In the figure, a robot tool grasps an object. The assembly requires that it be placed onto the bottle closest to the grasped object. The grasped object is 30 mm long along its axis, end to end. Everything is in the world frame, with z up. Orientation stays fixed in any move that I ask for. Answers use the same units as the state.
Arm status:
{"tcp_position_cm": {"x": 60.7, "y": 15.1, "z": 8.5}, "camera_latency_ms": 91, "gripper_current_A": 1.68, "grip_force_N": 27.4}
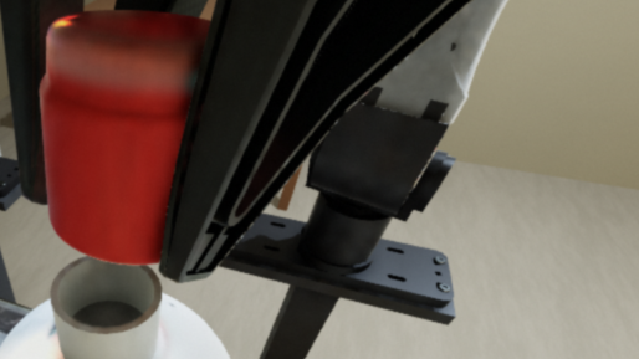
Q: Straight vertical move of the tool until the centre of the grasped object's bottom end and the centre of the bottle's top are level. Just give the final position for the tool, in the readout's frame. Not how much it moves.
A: {"x": 60.7, "y": 15.1, "z": 7.0}

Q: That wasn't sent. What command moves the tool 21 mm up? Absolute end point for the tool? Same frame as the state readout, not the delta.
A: {"x": 60.7, "y": 15.1, "z": 10.6}
